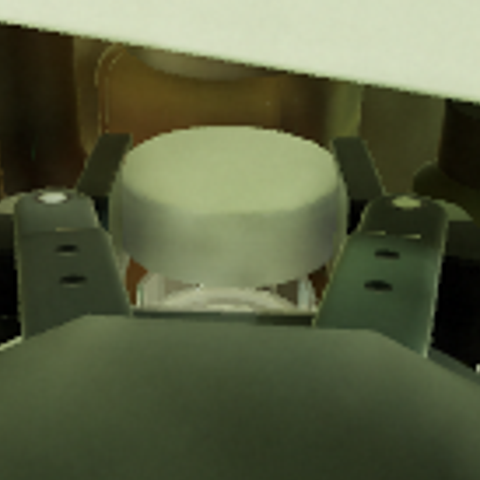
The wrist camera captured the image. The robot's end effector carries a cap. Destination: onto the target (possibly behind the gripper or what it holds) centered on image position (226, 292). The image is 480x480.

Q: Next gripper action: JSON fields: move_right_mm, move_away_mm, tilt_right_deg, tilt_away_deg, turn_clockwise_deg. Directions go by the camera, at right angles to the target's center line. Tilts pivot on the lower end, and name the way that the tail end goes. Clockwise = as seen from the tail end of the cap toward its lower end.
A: {"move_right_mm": -0.2, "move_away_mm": 0.2, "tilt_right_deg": 0, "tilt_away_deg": -5, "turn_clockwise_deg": 0}
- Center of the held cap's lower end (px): (228, 233)
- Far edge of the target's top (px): (227, 244)
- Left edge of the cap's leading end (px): (120, 230)
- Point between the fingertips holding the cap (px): (229, 185)
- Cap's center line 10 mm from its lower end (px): (230, 184)
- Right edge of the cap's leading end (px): (338, 236)
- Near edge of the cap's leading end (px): (227, 288)
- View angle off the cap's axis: 63°
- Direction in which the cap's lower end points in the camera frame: [0.00, 0.88, 0.48]
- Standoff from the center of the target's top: 1.34 cm
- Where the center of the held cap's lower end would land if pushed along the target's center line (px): (227, 293)
